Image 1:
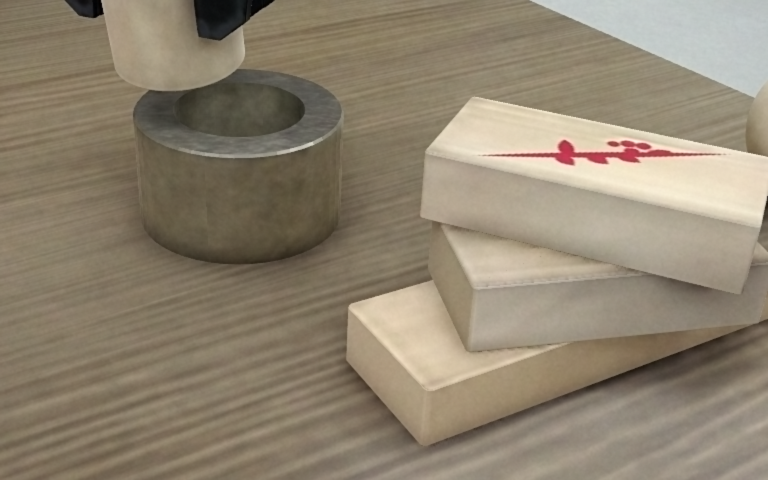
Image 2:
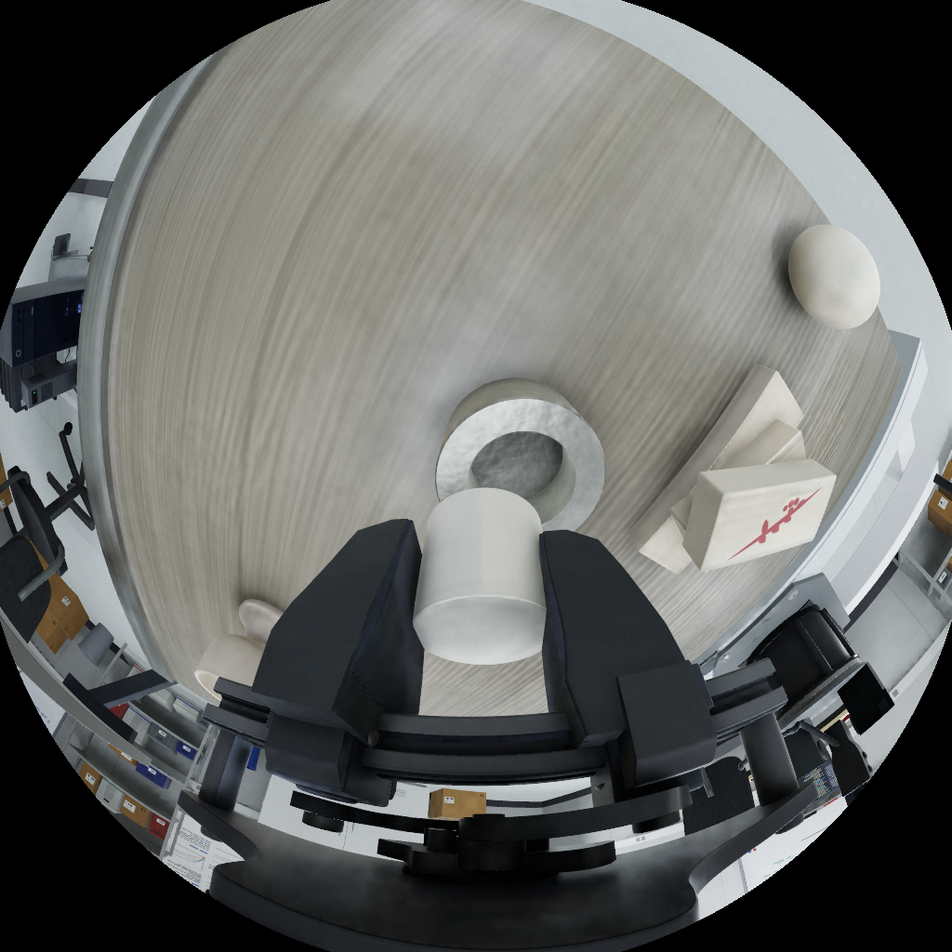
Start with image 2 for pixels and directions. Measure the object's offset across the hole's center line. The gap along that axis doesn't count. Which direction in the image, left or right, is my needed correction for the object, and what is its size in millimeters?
Right, 11 mm
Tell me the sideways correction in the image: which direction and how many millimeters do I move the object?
Right, 11 mm
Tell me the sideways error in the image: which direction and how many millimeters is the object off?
Left, 11 mm
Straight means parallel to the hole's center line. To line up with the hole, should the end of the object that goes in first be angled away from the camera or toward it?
away
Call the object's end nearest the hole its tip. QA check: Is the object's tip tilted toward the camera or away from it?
The tip is tilted 8.9° toward the camera.
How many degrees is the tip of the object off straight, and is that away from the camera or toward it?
8.9°, toward the camera
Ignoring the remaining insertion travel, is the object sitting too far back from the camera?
Yes.
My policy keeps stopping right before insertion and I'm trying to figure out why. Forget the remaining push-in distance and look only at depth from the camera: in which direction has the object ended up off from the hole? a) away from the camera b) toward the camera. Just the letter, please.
a
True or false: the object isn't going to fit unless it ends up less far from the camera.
True
